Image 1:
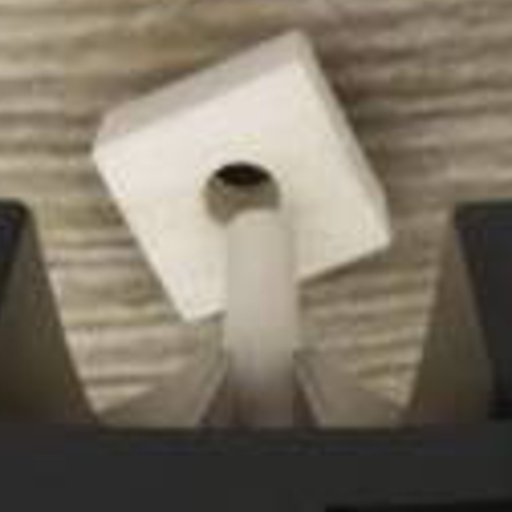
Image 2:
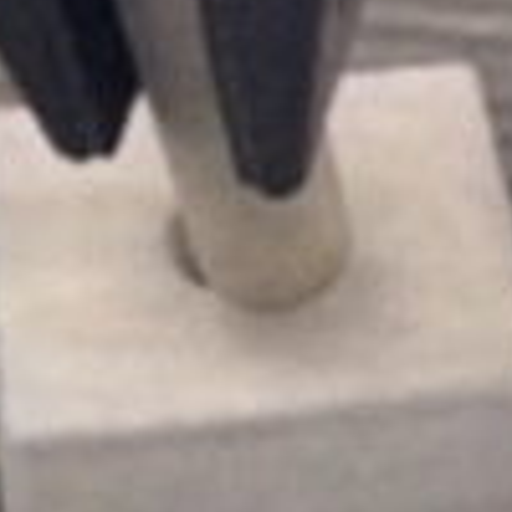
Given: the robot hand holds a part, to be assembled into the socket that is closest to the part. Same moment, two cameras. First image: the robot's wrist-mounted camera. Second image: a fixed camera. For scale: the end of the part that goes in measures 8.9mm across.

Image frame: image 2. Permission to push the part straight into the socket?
Not yet. Swing the part's tail end 7 degrees right and 20 degrees away from the camera, pivoting on its leading end. Shift the part 1.2 mm left and 4.1 mm away from the camera. Then push it straight in.
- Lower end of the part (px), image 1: (261, 229)
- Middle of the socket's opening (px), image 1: (242, 198)
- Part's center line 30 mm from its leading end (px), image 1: (259, 414)
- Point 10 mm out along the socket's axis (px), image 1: (240, 229)
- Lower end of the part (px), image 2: (276, 247)
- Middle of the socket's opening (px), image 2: (255, 233)
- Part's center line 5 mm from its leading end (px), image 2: (264, 205)
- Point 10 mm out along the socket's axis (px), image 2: (251, 98)
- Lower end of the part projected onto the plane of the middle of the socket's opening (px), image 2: (276, 280)
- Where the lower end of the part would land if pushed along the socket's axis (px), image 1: (261, 222)
